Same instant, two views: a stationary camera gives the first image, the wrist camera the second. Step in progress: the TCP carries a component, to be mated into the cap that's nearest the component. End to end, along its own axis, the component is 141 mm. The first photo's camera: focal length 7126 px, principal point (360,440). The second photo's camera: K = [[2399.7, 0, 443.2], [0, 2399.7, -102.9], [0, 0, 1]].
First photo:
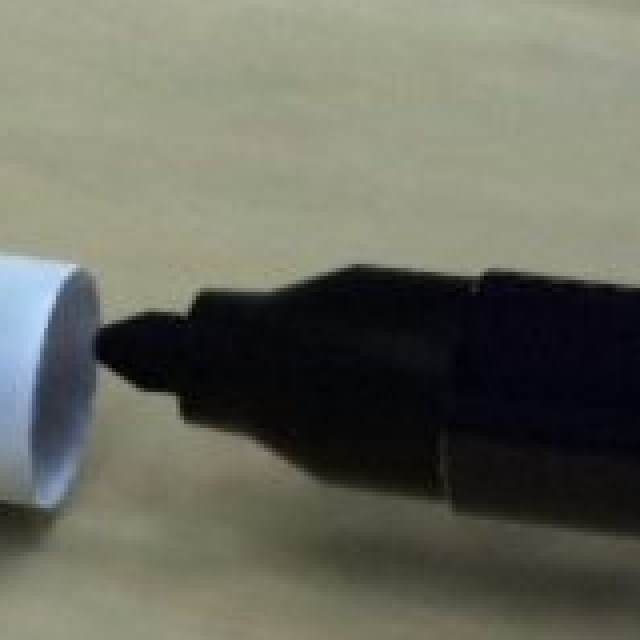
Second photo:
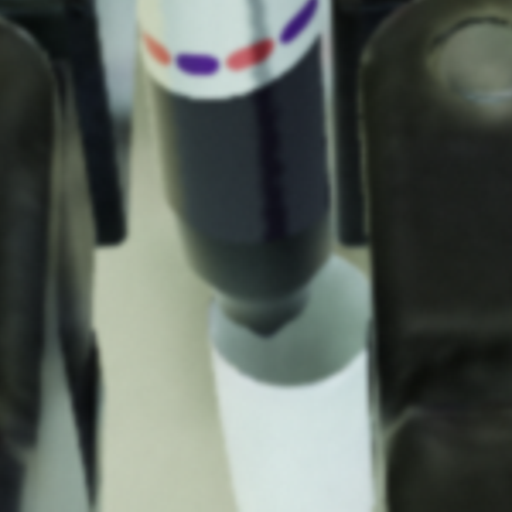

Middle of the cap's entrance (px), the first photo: (65,386)
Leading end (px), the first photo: (92,343)
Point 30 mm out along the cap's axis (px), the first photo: (561,462)
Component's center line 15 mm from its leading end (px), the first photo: (338,375)
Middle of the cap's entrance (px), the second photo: (292,315)
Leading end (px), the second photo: (266,331)
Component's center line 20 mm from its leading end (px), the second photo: (255,190)
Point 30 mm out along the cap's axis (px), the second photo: (274,89)
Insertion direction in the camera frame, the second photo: [0.00, 0.70, 0.72]
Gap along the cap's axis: 0.9 mm
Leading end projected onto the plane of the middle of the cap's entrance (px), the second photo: (267,337)
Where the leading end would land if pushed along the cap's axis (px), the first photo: (77,340)
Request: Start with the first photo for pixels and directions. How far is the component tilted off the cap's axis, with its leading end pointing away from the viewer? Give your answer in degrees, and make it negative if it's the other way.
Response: 1
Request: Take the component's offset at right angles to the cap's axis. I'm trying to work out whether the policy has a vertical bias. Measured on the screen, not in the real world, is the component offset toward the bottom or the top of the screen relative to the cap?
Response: Top
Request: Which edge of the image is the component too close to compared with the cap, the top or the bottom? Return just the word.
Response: top
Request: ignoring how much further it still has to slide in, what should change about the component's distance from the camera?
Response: make it closer
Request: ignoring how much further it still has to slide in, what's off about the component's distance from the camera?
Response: it's too far
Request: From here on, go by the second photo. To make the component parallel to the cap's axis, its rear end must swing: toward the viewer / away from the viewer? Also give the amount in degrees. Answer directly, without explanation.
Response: 1° away
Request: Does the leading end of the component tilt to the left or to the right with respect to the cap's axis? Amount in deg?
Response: 1° left
